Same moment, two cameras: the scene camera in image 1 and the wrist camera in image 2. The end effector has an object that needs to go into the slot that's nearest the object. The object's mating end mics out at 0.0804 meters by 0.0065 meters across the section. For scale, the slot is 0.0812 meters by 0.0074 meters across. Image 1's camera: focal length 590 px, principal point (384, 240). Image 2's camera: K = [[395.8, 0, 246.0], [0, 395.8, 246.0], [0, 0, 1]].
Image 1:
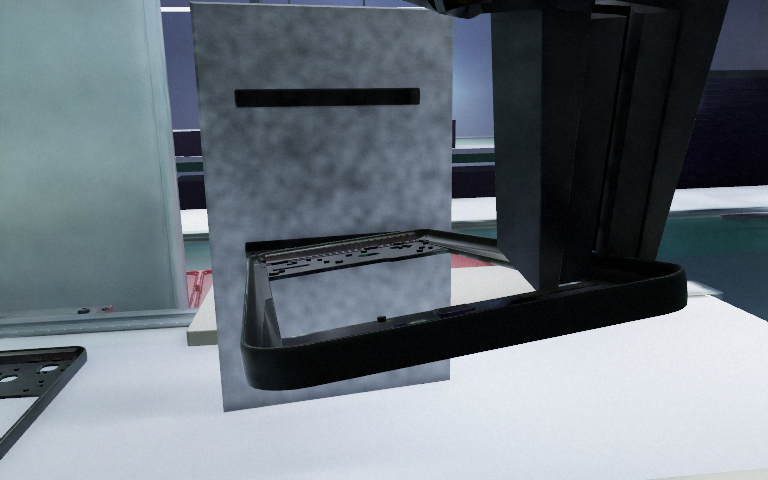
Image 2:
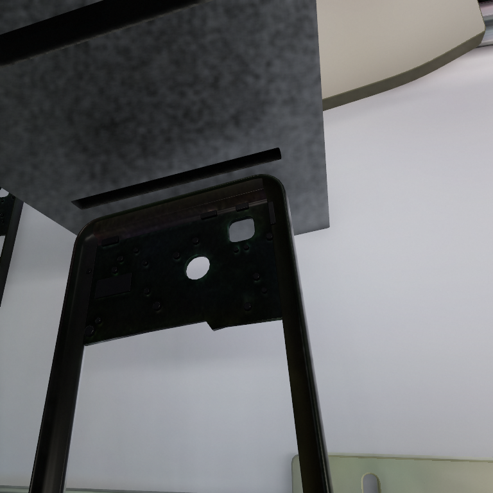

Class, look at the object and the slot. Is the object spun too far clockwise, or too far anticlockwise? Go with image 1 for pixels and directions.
anticlockwise
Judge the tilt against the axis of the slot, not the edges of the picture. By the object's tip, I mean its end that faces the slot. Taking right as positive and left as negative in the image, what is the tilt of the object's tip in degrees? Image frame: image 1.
3°
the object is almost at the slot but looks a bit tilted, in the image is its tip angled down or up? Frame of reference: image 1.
its tip is angled down.
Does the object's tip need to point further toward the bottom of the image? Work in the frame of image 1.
No
